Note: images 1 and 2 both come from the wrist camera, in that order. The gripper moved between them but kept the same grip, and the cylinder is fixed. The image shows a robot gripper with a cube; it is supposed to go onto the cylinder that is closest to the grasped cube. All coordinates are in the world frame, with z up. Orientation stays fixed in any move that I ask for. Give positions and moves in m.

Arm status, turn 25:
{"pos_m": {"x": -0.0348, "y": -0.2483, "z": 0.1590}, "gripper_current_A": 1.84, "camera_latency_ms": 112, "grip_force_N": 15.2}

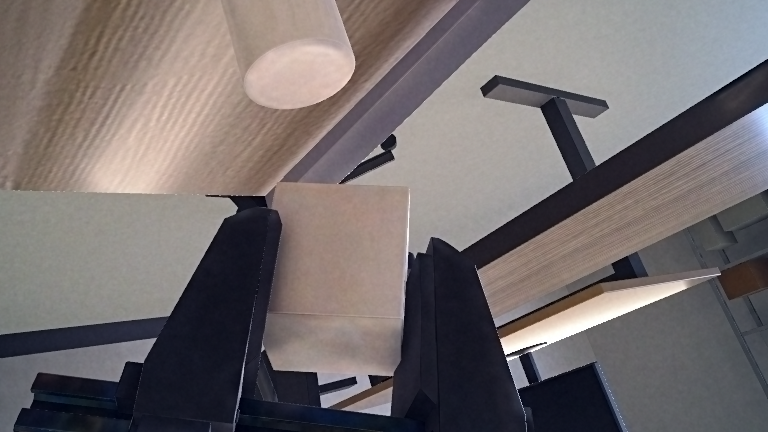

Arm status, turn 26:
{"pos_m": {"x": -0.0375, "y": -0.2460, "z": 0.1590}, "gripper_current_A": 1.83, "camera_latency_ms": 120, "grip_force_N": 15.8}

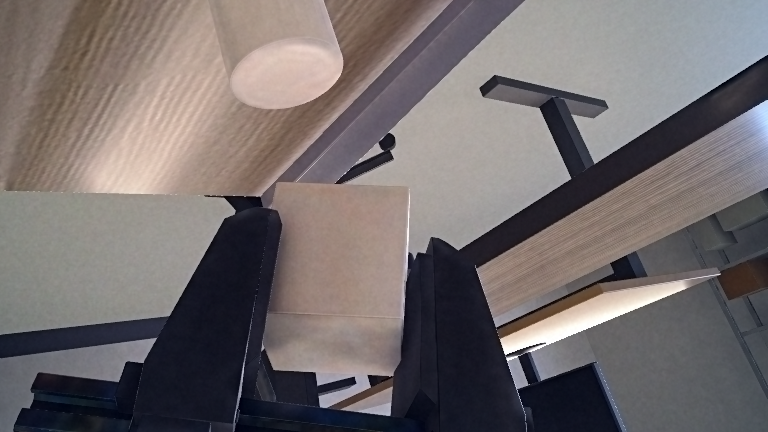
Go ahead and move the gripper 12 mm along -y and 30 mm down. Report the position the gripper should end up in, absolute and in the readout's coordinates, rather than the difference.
{"x": -0.0375, "y": -0.2580, "z": 0.1290}

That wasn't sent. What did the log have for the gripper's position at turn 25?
{"x": -0.0348, "y": -0.2483, "z": 0.1590}

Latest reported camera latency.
120 ms
